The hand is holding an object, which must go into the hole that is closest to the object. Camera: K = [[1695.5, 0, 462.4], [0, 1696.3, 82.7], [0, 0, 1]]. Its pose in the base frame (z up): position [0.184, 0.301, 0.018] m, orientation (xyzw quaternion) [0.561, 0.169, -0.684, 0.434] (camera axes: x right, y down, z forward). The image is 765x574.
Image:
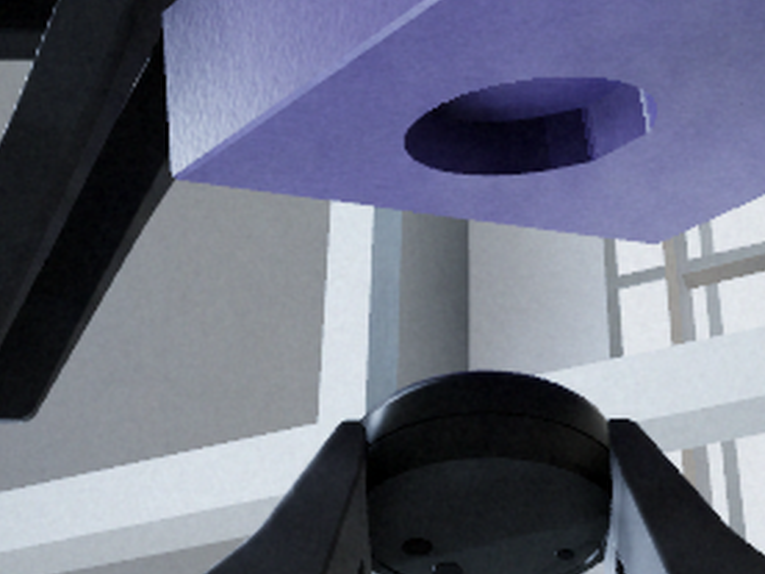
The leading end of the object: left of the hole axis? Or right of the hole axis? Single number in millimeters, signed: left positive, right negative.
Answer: 10.3
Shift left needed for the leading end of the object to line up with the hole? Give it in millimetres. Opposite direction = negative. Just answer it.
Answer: -10.3
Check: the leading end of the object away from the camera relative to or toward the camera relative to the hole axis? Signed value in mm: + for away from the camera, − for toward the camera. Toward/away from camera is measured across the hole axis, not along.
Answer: -7.4
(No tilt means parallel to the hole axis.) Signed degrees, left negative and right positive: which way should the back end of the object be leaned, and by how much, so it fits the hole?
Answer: +4°
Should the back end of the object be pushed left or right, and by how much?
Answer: Right, 4°
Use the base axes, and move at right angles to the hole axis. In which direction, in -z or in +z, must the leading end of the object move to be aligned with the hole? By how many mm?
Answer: -z, 7.3 mm
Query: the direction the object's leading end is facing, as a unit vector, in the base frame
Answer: [-1.00, -0.09, 0.05]
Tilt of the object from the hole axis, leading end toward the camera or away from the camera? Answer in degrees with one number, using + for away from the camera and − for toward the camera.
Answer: 21
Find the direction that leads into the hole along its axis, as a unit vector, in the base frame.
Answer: [-0.96, 0.28, 0.00]
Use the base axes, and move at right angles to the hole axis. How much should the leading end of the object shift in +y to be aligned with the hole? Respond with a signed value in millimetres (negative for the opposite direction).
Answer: -9.9
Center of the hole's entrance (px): [532, 129]
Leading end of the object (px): [482, 426]
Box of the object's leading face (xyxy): [363, 358, 600, 489]
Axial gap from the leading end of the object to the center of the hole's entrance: 36.2 mm
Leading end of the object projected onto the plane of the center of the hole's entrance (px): [443, 118]
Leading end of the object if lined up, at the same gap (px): [576, 427]
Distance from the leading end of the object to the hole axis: 12.7 mm
